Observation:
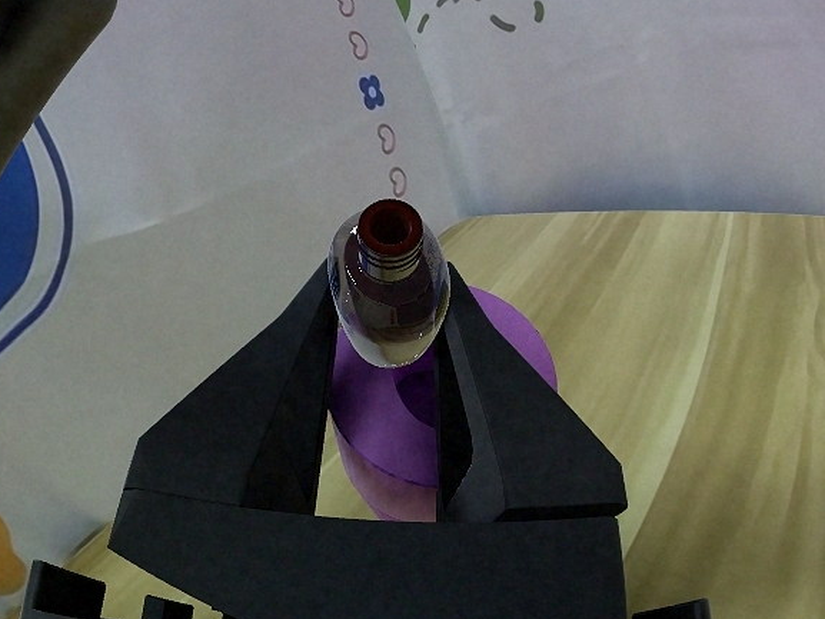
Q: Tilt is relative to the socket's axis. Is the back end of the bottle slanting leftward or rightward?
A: It slants rightward.

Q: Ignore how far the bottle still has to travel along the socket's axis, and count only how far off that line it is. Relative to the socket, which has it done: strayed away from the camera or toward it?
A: away

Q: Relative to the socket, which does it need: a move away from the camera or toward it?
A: toward

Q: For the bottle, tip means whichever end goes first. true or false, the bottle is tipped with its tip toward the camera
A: false

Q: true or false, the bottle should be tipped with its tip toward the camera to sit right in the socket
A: true

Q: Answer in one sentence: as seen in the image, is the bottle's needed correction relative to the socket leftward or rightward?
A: Its needed correction is rightward.
